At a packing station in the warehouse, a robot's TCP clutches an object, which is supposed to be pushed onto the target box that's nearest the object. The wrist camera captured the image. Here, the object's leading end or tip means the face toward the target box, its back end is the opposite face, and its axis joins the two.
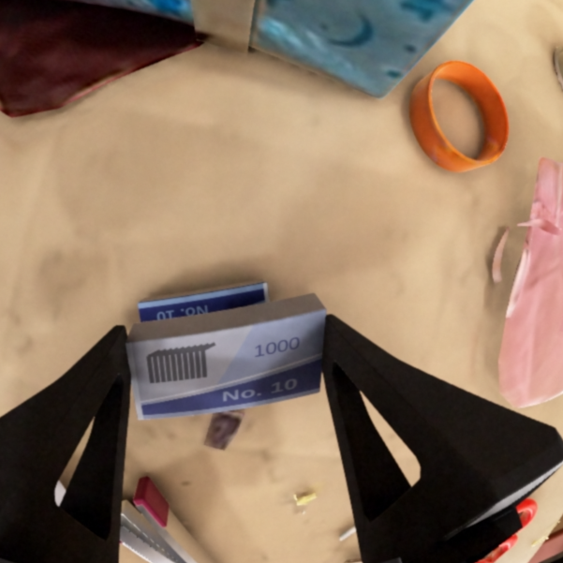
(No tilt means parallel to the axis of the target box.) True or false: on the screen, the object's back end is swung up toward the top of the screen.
False
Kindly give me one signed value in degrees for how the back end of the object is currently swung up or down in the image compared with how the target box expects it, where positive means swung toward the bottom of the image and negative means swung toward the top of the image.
+16°
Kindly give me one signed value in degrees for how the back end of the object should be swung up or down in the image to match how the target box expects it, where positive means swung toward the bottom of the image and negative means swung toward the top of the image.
-16°
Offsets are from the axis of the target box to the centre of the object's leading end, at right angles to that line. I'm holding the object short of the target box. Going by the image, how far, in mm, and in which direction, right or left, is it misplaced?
5.9 mm, right
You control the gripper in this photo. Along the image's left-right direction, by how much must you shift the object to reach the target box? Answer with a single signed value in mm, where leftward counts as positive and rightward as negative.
+5.9 mm
